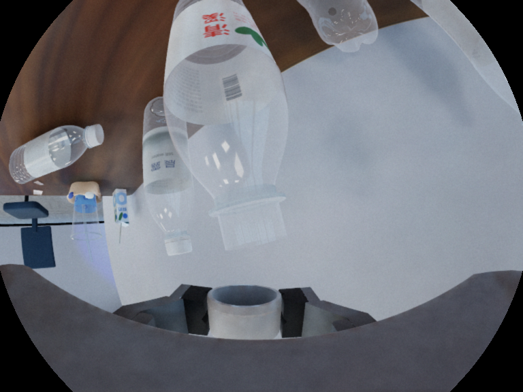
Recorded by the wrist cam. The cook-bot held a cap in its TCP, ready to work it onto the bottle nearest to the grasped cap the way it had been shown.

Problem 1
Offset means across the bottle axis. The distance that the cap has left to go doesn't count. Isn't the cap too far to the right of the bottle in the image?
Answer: No
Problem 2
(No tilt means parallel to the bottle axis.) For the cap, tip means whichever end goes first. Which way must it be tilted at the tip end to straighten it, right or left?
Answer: left
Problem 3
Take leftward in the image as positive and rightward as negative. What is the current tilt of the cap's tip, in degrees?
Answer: -14°
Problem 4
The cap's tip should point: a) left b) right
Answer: a
